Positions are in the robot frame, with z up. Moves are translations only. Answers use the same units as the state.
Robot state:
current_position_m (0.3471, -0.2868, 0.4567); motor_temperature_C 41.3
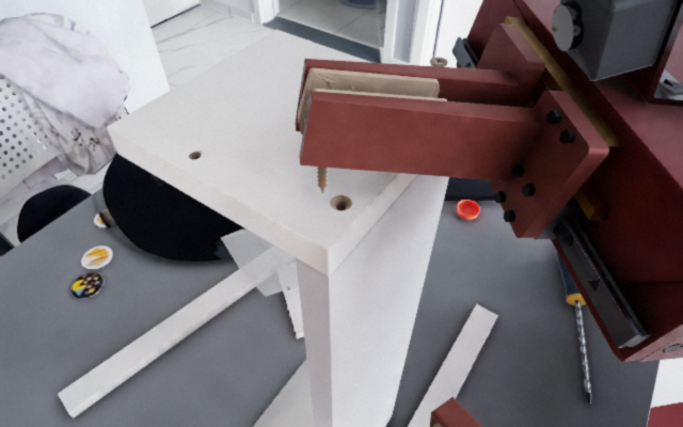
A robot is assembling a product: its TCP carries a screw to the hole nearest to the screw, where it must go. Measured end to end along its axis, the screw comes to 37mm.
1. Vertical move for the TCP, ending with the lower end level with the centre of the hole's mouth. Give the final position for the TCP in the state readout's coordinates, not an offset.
(0.3471, -0.2868, 0.4522)
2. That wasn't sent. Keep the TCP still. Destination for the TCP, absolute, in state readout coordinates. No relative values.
(0.3471, -0.2868, 0.4567)
